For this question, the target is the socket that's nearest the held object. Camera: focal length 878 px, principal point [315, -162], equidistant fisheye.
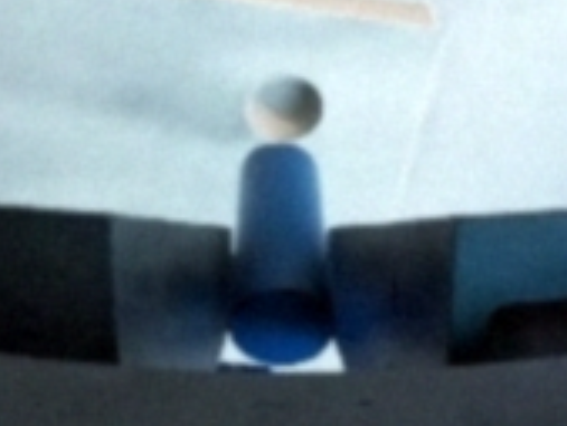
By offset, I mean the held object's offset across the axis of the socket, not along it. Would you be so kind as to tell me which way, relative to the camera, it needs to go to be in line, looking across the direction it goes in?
Toward the camera
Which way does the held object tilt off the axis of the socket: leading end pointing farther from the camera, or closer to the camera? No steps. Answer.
farther
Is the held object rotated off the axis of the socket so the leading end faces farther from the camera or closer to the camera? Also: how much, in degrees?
farther, 5 degrees
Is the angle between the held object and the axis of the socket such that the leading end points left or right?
right
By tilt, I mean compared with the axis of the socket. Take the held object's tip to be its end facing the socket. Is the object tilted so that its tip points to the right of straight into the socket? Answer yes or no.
yes
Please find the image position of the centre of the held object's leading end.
[279, 175]
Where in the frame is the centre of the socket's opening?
[284, 109]
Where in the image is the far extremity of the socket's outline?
[286, 141]
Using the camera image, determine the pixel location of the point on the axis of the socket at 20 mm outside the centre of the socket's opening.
[288, 159]
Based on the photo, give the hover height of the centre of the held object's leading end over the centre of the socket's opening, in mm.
19.5 mm
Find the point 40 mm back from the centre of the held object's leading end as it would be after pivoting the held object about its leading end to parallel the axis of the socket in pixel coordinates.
[289, 310]
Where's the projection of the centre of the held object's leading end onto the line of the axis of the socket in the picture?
[288, 157]
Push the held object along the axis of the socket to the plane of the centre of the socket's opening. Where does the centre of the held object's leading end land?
[276, 126]
